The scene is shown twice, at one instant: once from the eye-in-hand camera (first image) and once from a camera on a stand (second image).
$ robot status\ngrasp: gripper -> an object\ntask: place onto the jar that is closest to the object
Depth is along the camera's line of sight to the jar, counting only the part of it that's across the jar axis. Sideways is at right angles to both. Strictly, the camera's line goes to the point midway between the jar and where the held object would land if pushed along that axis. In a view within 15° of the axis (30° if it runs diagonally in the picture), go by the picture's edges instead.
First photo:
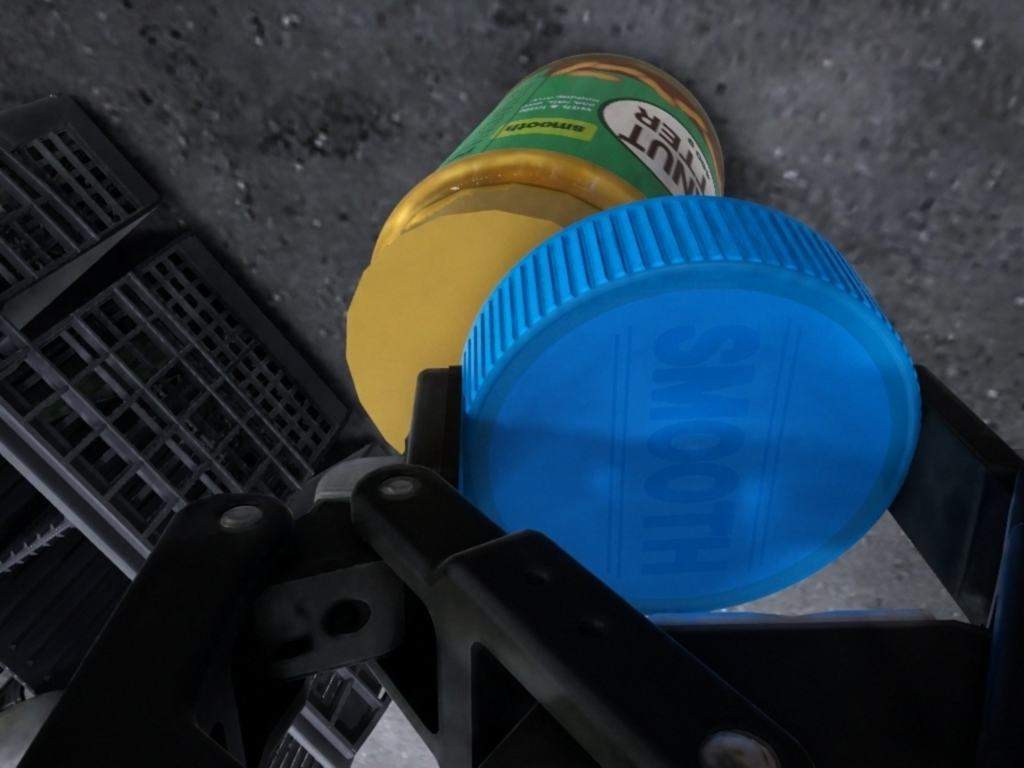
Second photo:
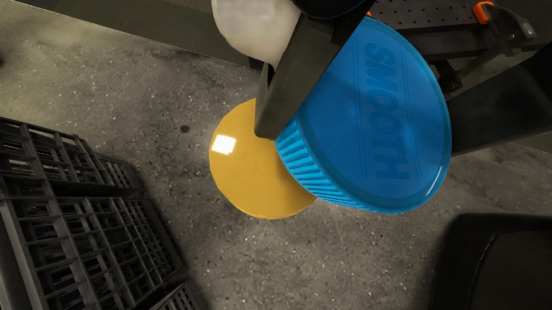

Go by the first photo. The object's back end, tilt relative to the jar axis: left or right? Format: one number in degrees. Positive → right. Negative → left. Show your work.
Leading end at (666, 386)
20 mm back along its center line: (687, 461)
If it were straight, that would be at (653, 451)
The difference has a component of 36.2 px right
At about 6.51 px/mm, that's 36.2 / 6.51 = 5.6 mm
Its back end leans asin(5.6 / 20) = 16° that way, so its leading end points left
=> 16
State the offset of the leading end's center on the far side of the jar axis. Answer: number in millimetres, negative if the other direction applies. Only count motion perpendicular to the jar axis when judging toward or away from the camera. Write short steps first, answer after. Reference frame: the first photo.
The first photo: leading end at (666, 386), jar at (503, 371)
The second photo: leading end at (343, 125), jar at (272, 150)
Let g be the gap along the axis, d the offset away from the first photo's camera, and s the offset to the right in the first photo
s ≈ 29.1 mm
In the first photo it looks -10.2 mm out along the axis: 0.55 g + 0.83 d - 0.12 s = -10.2
In the second photo it looks 13.9 mm out along the axis: 0.29 g - 0.93 d - 0.22 s = 13.9
Solving: g = 14.1 mm, d = -17.4 mm
=> -17.4
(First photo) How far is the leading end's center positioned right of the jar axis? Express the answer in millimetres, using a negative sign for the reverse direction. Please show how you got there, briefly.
Leading end at (666, 386), jar at (503, 371)
Gap along the axis ≈ 14.1 mm
Pushed straight on, it lands at (674, 347)
Its miss has a component of 152.7 px right
Scale that way ≈ 5.25 px/mm
Offset = 152.7 / 5.25 = 29.1 mm
=> 29.1
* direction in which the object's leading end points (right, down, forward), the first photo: [-0.03, -0.58, 0.81]
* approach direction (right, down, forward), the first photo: [0.24, -0.50, 0.83]
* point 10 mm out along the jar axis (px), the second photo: (273, 144)
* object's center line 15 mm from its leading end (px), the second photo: (371, 112)
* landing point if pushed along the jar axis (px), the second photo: (332, 136)
